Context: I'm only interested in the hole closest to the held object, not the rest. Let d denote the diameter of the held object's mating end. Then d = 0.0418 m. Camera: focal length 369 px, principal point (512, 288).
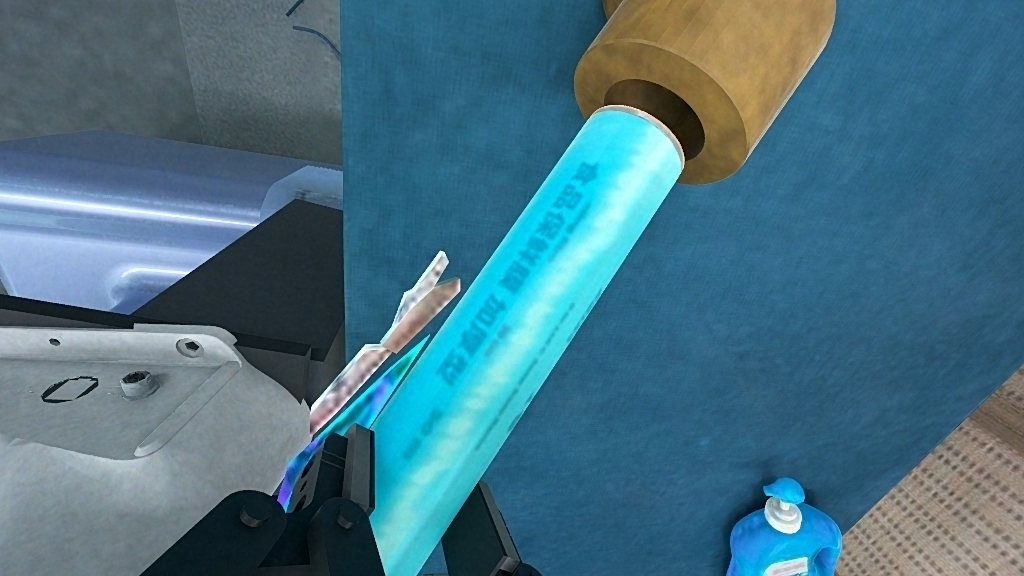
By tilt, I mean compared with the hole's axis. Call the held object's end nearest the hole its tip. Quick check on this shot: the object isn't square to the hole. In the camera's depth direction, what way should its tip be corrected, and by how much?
Toward the camera, 4°

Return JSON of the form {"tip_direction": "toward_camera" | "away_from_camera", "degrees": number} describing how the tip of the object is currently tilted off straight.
{"tip_direction": "away_from_camera", "degrees": 4}

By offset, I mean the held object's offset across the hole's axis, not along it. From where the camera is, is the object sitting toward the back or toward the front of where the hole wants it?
front

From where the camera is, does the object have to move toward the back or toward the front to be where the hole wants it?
back

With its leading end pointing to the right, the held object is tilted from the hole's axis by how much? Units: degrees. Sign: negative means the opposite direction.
-1
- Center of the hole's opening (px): (651, 124)
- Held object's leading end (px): (635, 144)
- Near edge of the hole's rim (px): (674, 92)
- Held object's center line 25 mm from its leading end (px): (601, 194)
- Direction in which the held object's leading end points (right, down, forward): [0.57, -0.82, 0.11]
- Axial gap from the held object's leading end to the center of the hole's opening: 12 mm
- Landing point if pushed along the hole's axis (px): (652, 120)
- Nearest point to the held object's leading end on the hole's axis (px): (633, 148)
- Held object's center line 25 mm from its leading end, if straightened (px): (598, 195)
